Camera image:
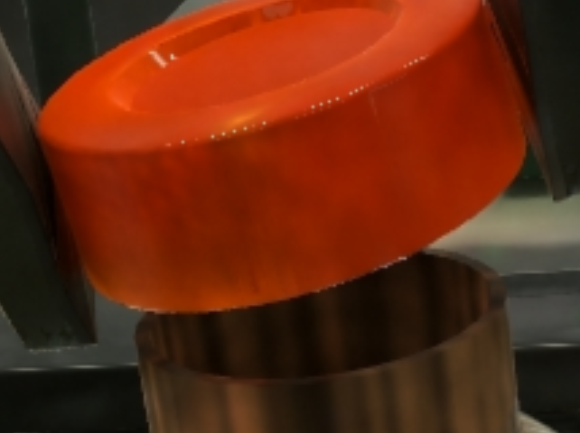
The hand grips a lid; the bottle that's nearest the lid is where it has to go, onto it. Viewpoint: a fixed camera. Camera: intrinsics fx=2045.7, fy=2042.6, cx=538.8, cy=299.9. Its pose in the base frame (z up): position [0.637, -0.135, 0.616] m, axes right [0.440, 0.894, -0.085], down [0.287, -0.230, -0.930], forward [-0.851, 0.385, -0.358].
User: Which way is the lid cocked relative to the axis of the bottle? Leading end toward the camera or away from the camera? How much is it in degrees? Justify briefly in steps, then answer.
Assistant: Leading end at (307, 201)
10 mm back along its center line: (277, 108)
If it were straight, that would be at (294, 103)
The difference has a component of 1.6 px toward the camera
At about 2.69 px/mm, that's 1.6 / 2.69 = 0.6 mm
Its tail end leans asin(0.6 / 10) = 3° that way, so its leading end points away from the camera
Final answer: away, 3°

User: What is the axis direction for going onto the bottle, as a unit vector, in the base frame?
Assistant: [0.00, 0.00, -1.00]

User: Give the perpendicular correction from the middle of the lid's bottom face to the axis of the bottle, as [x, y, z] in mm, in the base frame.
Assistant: [-0.1, 0.0, 0.0]

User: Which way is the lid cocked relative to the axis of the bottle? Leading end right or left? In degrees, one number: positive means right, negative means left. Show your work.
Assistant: Leading end at (307, 201)
10 mm back along its center line: (277, 108)
If it were straight, that would be at (294, 103)
The difference has a component of 18.2 px left
At about 10.53 px/mm, that's 18.2 / 10.53 = 1.7 mm
Its tail end leans asin(1.7 / 10) = 10° that way, so its leading end points right
Final answer: 10

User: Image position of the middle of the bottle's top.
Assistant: (321, 308)

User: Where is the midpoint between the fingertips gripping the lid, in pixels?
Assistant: (320, 232)

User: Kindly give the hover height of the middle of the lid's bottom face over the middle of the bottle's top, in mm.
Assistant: 11.2 mm

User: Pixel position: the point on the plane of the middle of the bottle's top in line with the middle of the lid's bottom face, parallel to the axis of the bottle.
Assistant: (322, 308)

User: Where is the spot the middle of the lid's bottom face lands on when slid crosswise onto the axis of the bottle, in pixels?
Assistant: (307, 201)
